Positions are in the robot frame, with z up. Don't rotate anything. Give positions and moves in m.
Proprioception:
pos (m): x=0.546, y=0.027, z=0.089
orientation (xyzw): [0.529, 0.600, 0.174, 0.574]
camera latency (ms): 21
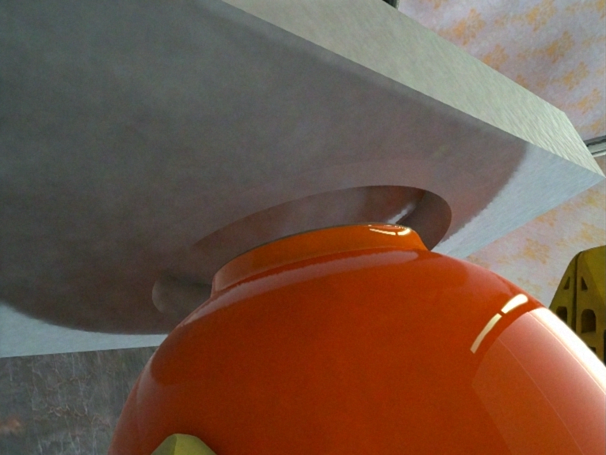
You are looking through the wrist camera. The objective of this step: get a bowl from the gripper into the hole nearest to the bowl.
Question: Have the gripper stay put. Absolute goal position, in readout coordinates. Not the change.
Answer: x=0.546, y=0.027, z=0.089
